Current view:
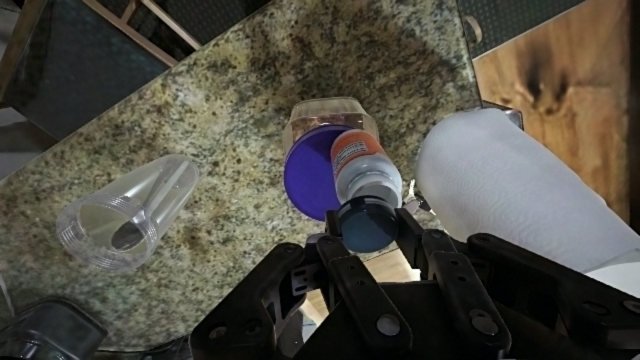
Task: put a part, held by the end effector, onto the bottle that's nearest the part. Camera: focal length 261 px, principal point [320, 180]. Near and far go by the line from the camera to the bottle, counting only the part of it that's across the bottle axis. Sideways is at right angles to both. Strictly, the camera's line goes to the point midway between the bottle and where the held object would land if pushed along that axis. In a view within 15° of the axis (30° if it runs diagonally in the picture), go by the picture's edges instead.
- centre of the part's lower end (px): [364, 218]
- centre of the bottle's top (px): [375, 204]
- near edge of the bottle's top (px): [368, 182]
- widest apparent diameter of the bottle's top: 54 px
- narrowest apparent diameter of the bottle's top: 44 px
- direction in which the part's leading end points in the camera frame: [-0.04, -0.57, 0.82]
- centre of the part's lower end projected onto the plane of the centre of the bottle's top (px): [361, 209]

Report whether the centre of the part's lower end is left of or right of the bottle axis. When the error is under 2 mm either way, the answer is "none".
left

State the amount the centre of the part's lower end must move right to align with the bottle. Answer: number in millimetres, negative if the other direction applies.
10.0

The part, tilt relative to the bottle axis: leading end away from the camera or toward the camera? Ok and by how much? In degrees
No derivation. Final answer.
toward, 8 degrees

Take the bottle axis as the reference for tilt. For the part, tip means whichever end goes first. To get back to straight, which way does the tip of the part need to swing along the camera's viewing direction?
Away from the camera
